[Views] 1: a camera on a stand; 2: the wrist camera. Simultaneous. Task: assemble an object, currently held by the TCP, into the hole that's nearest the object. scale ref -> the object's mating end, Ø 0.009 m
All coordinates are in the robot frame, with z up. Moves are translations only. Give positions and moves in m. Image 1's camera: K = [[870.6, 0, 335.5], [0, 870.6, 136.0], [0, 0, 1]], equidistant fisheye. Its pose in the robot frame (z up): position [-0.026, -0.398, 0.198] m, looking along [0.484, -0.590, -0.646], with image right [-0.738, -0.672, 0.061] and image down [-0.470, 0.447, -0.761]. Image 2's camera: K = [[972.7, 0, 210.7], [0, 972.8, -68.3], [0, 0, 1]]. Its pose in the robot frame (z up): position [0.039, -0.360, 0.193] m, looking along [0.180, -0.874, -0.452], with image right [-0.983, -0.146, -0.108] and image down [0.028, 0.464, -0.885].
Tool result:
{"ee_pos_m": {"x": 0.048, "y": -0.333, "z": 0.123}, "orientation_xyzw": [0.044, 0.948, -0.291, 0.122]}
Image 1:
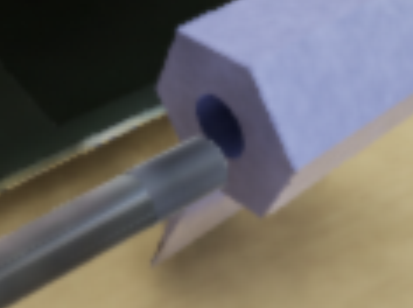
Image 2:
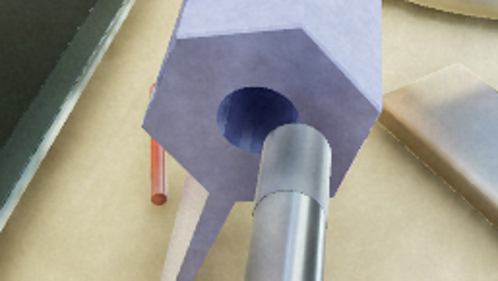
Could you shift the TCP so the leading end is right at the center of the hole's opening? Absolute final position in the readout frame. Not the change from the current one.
{"x": 0.054, "y": -0.340, "z": 0.122}

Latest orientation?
[0.044, 0.948, -0.291, 0.122]
